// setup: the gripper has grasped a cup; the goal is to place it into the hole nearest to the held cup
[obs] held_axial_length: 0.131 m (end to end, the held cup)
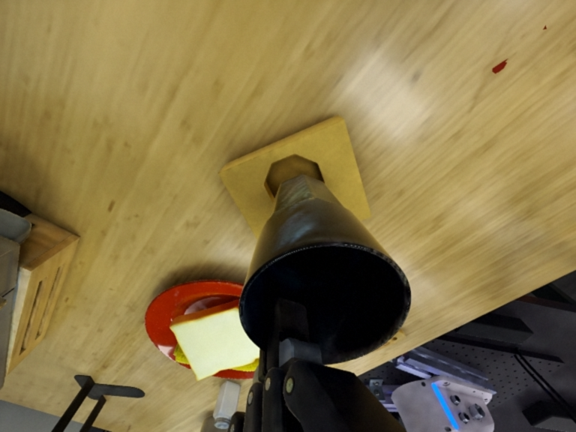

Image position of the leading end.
(301, 201)
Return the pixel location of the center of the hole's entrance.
(294, 184)
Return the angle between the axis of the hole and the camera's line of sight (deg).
22
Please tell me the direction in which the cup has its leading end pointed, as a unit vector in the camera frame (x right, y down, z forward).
[-0.02, -0.45, 0.89]
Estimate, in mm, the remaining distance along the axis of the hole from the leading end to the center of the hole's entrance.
Can't tell exactly from this far: probably 0 to 18 mm. A closer look would help.
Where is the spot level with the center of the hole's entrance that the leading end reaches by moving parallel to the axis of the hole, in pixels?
(301, 198)
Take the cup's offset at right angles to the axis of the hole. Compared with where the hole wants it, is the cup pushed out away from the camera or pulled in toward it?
Pushed out
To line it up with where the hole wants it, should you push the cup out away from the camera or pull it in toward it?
Pull in
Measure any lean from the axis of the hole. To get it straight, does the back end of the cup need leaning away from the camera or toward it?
Away from the camera
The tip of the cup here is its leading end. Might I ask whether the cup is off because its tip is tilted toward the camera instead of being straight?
No
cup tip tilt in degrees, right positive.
-4
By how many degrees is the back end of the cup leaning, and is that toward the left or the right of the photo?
4°, toward the right.
